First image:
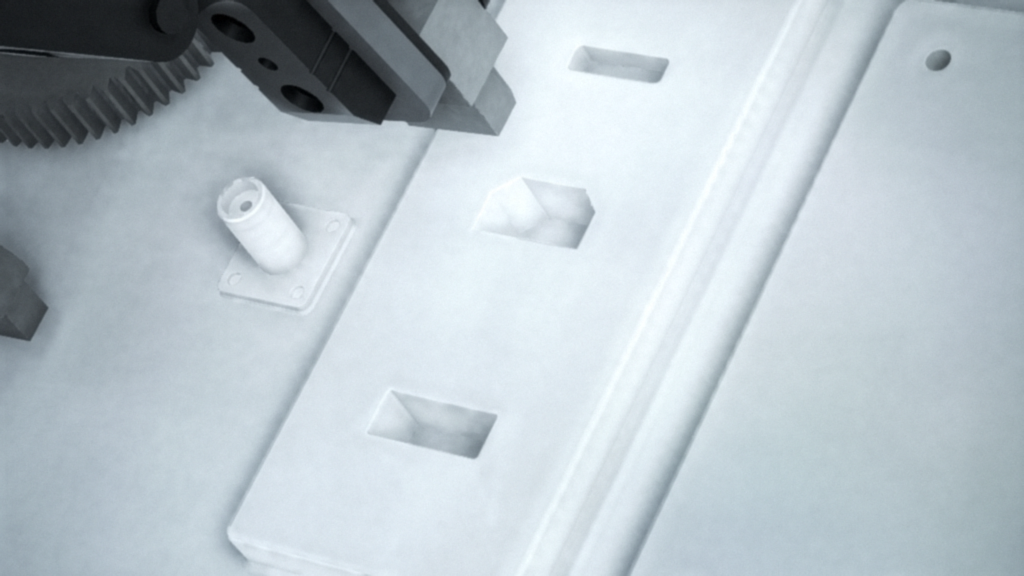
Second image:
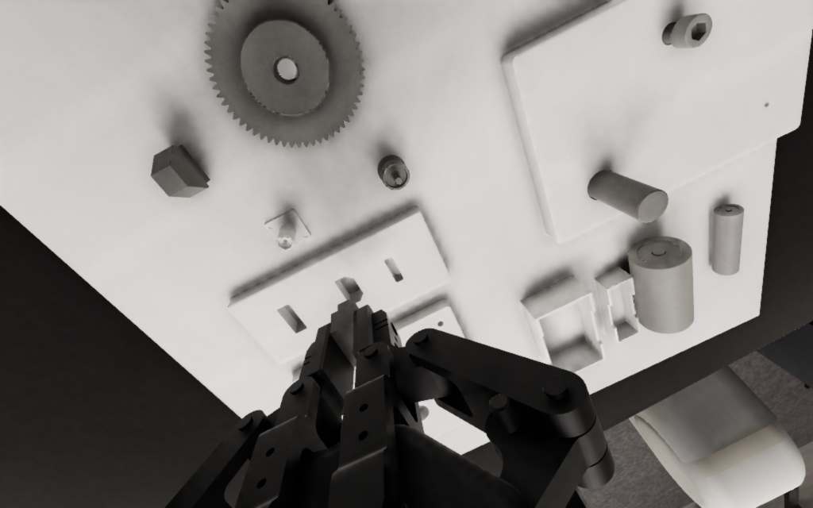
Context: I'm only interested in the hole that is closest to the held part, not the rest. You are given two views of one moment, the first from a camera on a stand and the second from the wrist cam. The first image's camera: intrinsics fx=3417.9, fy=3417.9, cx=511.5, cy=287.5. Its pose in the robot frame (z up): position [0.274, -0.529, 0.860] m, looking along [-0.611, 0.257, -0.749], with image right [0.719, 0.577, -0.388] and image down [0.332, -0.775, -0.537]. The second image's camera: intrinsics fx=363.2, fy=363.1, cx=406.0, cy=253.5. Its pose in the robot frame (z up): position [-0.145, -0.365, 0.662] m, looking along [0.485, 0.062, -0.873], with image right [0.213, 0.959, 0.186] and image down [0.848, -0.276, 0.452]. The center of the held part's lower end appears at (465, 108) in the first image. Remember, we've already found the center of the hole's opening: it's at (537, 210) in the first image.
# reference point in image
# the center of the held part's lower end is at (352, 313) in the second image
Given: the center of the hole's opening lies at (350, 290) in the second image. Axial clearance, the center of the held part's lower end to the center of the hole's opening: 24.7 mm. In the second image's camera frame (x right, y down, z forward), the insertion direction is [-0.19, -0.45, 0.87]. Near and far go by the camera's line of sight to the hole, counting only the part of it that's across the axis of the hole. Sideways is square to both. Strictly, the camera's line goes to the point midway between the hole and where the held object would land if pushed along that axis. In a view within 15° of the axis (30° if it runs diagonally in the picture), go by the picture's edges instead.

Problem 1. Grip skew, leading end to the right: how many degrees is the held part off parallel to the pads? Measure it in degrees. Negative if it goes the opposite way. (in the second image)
0
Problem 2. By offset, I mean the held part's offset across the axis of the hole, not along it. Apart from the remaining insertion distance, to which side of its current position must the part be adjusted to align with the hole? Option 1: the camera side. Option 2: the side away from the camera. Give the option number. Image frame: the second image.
2
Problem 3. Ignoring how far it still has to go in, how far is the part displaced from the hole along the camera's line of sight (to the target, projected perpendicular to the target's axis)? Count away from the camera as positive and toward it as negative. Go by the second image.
-2 mm
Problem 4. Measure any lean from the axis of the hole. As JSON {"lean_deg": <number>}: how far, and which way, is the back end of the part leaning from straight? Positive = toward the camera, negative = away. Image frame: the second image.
{"lean_deg": 5}
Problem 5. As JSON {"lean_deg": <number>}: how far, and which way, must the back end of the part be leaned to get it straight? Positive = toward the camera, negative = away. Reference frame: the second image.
{"lean_deg": -5}
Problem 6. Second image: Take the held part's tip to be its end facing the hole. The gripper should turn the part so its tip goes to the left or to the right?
So the tip goes to the left.
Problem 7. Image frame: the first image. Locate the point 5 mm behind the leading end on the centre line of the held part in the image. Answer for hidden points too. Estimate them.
(448, 87)
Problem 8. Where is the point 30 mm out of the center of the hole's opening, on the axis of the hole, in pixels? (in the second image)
(353, 322)
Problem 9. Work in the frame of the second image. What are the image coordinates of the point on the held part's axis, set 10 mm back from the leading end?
(353, 324)
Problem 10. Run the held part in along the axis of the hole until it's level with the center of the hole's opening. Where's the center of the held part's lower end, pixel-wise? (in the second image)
(350, 287)
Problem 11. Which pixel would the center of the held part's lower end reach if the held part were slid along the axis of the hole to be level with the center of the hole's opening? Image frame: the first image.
(531, 204)
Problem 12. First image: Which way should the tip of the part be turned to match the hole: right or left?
Left
